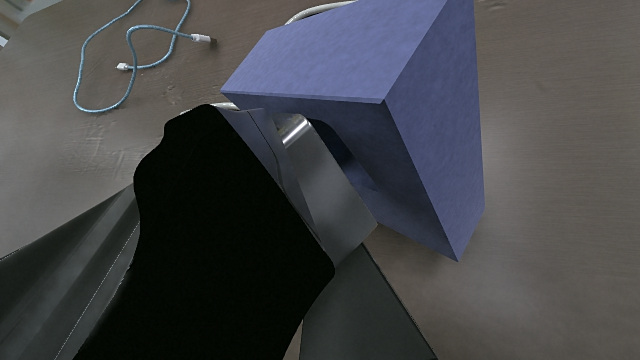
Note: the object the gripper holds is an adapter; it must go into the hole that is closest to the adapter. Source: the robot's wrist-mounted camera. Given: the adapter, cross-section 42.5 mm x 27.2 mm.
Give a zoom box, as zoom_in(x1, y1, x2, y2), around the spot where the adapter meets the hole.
zoom_in(230, 0, 490, 260)
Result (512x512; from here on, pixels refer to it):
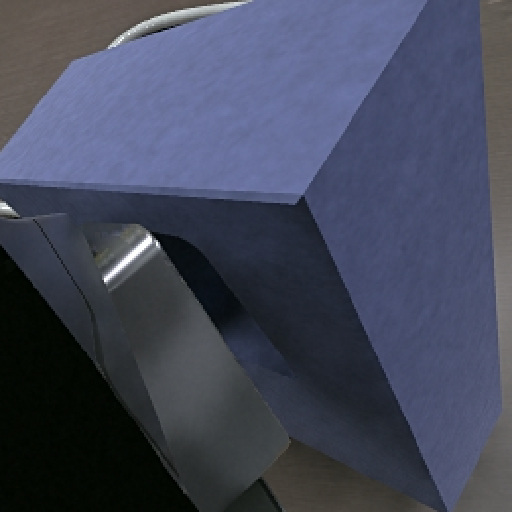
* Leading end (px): (190, 331)
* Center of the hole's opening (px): (199, 307)
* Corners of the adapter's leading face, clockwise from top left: (83, 218), (149, 220), (300, 448), (211, 389)
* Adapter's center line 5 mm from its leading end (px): (167, 352)
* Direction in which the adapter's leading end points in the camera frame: [0.72, -0.67, 0.17]
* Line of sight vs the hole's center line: 74.3°
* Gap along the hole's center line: 7 mm
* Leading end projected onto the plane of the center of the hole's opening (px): (215, 293)

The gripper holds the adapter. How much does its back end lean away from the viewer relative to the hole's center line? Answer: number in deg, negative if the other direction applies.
-0.6

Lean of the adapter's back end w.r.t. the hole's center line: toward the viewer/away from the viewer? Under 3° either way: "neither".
neither

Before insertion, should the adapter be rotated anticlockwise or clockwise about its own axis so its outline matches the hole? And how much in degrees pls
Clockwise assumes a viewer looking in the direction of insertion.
Clockwise, 12.6°

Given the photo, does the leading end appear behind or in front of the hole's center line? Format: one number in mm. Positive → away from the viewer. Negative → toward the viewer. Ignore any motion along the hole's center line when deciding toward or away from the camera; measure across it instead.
-12

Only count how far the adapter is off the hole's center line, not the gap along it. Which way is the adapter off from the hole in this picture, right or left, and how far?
Right, 1 mm

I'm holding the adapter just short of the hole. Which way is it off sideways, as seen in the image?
Right.

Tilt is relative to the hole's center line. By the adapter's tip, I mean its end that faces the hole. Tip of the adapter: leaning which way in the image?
Right

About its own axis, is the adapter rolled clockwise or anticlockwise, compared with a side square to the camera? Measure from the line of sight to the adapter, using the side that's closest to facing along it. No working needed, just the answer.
Clockwise
